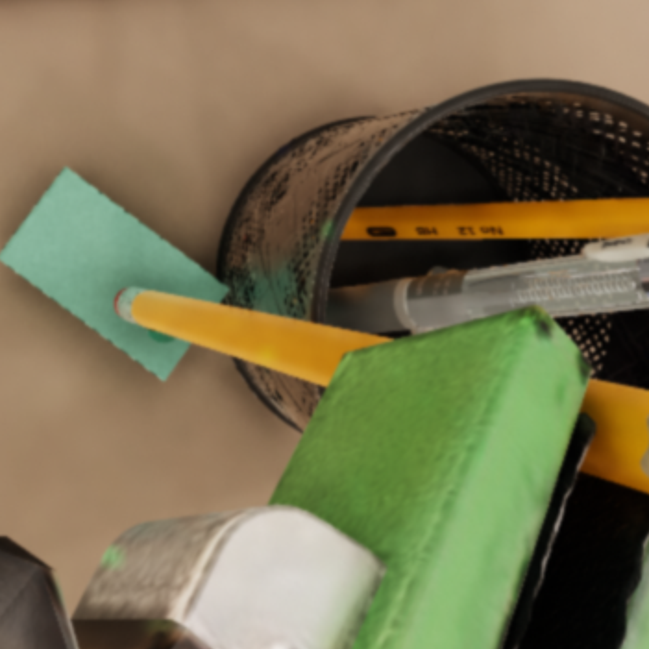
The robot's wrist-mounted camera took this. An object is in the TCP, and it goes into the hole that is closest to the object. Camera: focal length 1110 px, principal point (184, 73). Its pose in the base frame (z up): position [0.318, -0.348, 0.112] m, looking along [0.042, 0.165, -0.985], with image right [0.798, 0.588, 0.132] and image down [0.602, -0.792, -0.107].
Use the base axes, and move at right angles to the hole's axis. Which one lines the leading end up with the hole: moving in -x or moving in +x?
+x
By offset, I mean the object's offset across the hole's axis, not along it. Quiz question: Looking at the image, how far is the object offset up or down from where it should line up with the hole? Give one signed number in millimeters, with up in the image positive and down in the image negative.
+5 mm
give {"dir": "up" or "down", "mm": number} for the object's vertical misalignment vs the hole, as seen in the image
{"dir": "up", "mm": 5}
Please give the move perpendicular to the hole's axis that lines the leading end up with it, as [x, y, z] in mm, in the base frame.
[9.4, 1.1, 0.0]
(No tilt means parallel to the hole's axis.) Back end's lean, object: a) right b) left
a
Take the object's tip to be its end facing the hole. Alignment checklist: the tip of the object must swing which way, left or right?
right
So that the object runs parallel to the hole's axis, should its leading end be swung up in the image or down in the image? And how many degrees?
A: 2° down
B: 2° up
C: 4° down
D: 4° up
B
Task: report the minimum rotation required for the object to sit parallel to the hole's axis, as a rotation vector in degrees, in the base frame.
[7, -6, 0]
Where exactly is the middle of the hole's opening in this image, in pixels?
(164, 323)
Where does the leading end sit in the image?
(128, 303)
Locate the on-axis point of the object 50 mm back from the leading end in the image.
(197, 321)
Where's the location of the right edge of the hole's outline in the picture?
(183, 323)
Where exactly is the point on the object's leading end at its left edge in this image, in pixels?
(113, 303)
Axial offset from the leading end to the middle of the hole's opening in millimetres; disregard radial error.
Hard to tell from nearly end-on: about 0 to 24 mm. A side view would help.
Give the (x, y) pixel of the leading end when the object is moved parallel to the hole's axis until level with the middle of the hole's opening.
(127, 302)
